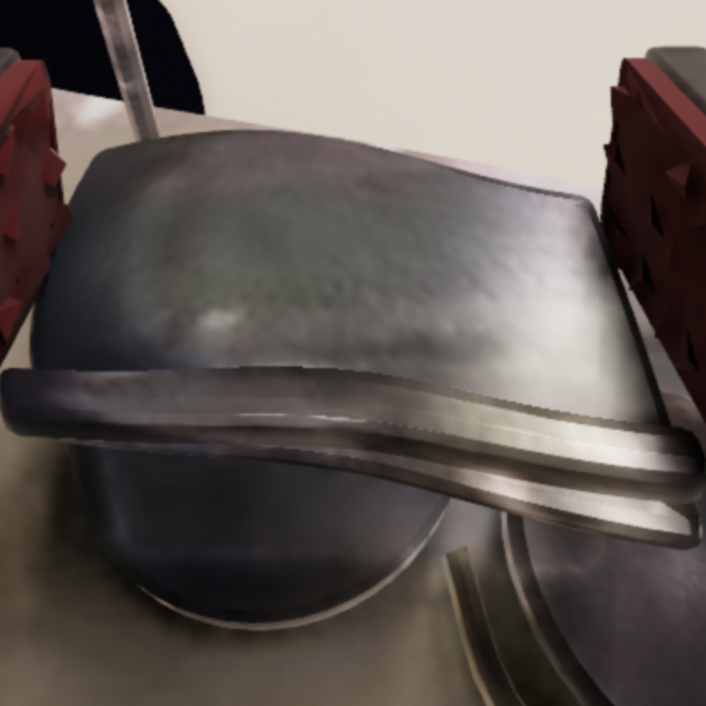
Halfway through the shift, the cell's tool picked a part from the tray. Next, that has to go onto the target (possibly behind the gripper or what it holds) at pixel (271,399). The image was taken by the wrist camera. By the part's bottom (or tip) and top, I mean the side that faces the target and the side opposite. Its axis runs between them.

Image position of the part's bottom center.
(347, 293)

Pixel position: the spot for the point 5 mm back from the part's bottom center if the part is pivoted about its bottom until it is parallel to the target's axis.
(347, 266)

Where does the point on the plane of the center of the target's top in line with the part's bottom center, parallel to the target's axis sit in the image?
(347, 399)

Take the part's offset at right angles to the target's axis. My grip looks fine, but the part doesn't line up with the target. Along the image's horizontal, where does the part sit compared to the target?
To the right of it.

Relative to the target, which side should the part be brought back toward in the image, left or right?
Left

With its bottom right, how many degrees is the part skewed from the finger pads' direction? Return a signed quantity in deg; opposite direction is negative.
0

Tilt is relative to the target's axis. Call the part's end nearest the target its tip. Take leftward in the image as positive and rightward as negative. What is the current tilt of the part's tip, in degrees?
2°

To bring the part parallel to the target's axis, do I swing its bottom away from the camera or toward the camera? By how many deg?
Away, 12 degrees
